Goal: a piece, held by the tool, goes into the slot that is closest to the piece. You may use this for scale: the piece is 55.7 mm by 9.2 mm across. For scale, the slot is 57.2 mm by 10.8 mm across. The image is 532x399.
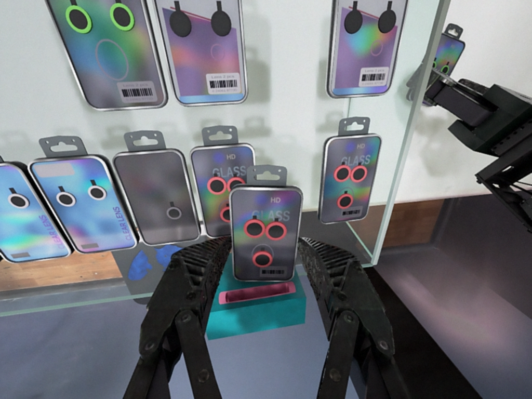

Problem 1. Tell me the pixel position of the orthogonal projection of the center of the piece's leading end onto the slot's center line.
(257, 288)

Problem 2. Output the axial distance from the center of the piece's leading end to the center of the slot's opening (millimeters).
5.4

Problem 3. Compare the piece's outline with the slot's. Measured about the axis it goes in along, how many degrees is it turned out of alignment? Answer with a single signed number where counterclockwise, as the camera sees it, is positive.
-7.3 degrees

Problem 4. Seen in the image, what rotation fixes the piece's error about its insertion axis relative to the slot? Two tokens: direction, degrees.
anticlockwise 7.3

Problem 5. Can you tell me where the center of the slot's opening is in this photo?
(257, 292)

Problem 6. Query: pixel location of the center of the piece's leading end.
(263, 278)

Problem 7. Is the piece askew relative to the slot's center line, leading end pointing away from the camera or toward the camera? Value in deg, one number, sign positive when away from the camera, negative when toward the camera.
-0.9

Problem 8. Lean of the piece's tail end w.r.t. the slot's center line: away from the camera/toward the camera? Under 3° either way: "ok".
ok

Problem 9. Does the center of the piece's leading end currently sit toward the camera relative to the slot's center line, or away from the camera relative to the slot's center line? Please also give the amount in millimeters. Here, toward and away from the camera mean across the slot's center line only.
10.0 mm away

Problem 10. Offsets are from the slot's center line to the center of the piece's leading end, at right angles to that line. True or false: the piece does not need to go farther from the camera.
True

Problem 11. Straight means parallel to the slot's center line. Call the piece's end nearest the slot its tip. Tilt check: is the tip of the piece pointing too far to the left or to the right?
left

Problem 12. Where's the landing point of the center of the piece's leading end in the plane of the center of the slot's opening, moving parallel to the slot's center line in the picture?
(263, 282)
